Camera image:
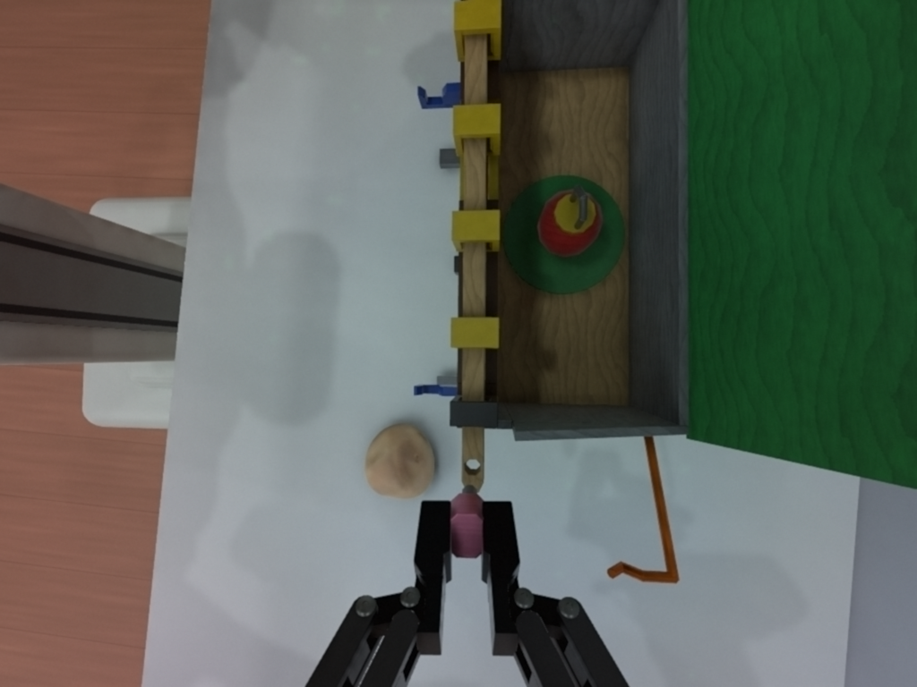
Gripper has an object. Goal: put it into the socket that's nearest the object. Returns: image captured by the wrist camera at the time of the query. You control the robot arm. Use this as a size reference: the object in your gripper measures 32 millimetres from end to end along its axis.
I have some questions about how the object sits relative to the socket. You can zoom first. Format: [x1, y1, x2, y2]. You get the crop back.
[430, 440, 530, 540]
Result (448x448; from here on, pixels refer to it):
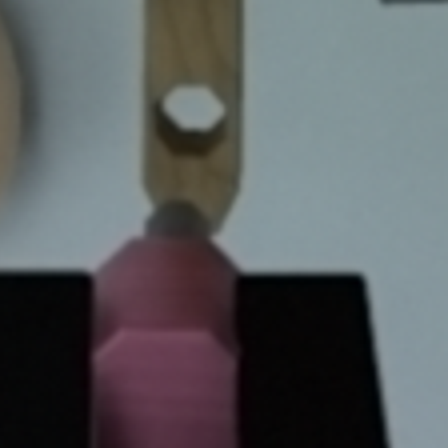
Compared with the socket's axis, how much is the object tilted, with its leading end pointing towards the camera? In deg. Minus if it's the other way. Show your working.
Leading end at [179, 212]
30 mm back along its center line: [164, 413]
If it were straight, that would be at [149, 368]
The difference has a component of 41.0 px away from the camera
At about 16.59 px/mm, that's 41.0 / 16.59 = 2.5 mm
Its rear end leans asin(2.5 / 30) = 5° that way, so its leading end points towards the camera
Answer: +5
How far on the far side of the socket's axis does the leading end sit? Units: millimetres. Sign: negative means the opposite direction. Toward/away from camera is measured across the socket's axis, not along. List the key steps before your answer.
Leading end at [179, 212], socket at [191, 120]
Gap along the axis ≈ 26.9 mm
Pushed straight in, it lands at [197, 118]
Its miss has a component of 3.5 px towards the camera
Scale that way ≈ 11.08 px/mm
Offset = 3.5 / 11.08 = 0.3 mm
Answer: -0.3
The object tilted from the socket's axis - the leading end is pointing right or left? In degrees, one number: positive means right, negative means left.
-3
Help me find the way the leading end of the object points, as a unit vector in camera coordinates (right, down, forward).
[0.06, -0.07, 1.00]
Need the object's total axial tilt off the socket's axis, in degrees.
5°
